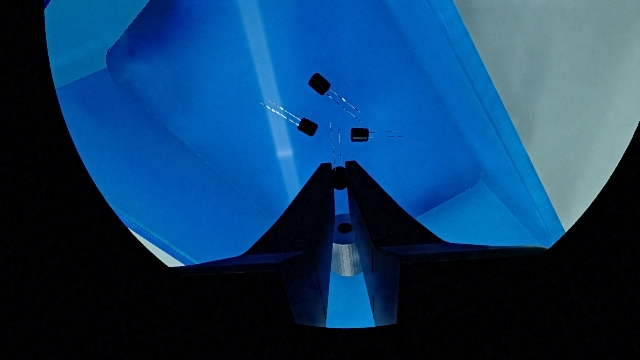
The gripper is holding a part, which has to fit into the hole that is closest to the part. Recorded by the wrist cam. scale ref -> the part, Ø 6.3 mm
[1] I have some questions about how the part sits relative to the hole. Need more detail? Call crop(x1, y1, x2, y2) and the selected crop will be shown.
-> crop(250, 70, 440, 260)
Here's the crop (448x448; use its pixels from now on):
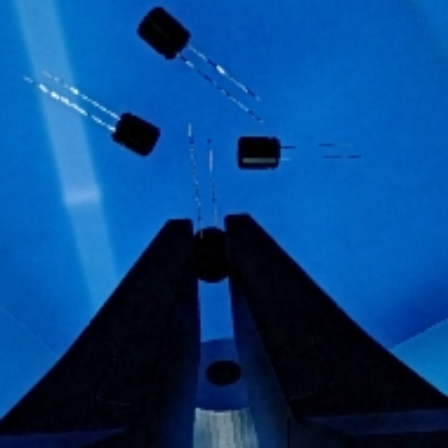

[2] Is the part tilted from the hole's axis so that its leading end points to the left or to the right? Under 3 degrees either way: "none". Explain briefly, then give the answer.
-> Leading end at (213, 273)
20 mm back along its center line: (203, 174)
If it were straight, that would be at (202, 170)
The difference has a component of 1.1 px to the right
At about 6.33 px/mm, that's 1.1 / 6.33 = 0.2 mm
Its back end leans asin(0.2 / 20) = 1° that way, so its leading end points to the left
So: none

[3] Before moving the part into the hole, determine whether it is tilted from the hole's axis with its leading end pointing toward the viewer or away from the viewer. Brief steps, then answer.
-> If it were straight, the part would be seen about 56° from end-on
It's seen about 52° from end-on
Its back end leans 56 - 52 = 4° toward the viewer, so its leading end points away from the viewer
So: away

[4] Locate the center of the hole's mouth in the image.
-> (223, 372)

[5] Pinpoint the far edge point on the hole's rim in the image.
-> (222, 360)

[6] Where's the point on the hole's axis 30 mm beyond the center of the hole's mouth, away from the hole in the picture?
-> (209, 243)

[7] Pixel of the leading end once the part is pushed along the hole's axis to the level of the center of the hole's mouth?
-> (225, 380)

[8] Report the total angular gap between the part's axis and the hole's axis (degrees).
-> 4 degrees
